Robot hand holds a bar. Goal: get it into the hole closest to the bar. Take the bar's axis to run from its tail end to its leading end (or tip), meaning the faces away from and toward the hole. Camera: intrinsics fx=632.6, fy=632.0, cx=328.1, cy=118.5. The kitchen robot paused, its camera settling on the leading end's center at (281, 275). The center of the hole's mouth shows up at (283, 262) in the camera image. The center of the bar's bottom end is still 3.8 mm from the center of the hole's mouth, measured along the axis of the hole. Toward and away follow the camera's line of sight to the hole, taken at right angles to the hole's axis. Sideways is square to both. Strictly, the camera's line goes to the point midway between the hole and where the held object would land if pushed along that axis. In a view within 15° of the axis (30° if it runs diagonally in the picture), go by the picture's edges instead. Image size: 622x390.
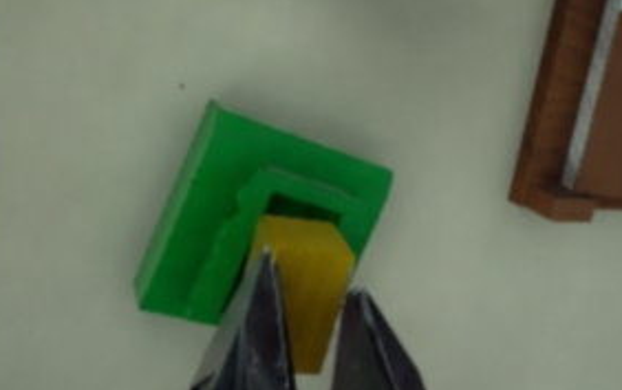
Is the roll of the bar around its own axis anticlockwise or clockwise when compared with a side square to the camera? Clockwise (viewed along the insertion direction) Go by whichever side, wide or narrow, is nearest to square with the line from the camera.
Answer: Clockwise
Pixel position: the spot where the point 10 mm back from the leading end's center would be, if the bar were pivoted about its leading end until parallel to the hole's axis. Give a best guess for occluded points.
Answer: (298, 300)
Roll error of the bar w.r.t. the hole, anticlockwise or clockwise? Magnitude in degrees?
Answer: 10° anticlockwise
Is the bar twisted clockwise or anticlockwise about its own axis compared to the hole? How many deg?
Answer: 10° anticlockwise
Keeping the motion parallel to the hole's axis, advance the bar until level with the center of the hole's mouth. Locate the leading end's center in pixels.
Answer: (276, 267)
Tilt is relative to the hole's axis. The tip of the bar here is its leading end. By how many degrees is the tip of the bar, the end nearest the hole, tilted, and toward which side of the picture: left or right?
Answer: 6° to the right
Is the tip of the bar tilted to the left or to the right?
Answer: The tip is tilted to the right.
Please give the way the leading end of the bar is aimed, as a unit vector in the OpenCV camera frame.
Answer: [-0.29, -0.28, 0.91]
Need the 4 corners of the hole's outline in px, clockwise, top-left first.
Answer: (272, 190), (344, 213), (293, 328), (219, 313)
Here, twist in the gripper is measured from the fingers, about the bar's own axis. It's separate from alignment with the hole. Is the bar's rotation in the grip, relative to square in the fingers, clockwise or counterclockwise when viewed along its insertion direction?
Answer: Counterclockwise
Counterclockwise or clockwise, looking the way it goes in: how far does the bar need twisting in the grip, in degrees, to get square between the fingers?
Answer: clockwise, 8 degrees
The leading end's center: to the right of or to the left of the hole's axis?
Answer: Left
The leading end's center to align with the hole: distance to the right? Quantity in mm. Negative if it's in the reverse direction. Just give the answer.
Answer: 1.8
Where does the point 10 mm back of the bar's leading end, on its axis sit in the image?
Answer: (293, 302)
